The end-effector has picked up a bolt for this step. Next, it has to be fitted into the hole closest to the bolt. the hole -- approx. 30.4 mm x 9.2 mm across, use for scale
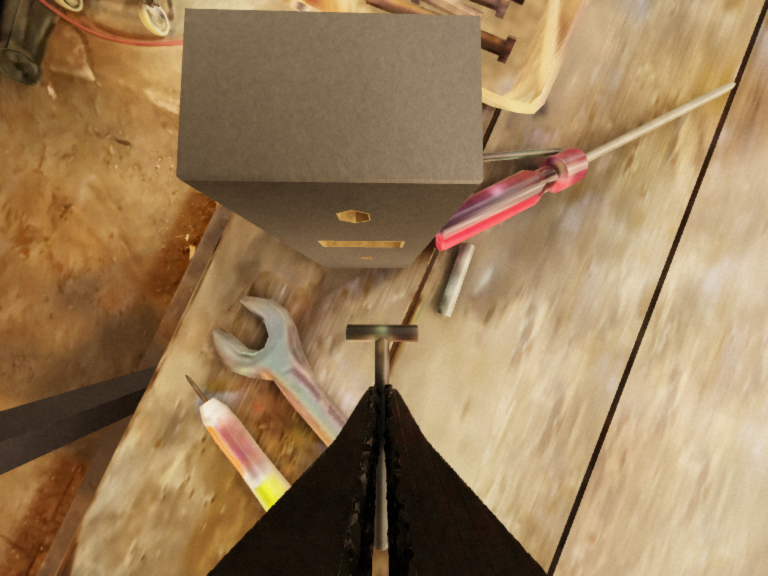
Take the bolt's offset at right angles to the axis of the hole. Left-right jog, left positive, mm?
8.2 mm

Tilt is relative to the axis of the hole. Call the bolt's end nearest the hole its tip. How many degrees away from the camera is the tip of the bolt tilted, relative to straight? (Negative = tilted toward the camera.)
2°
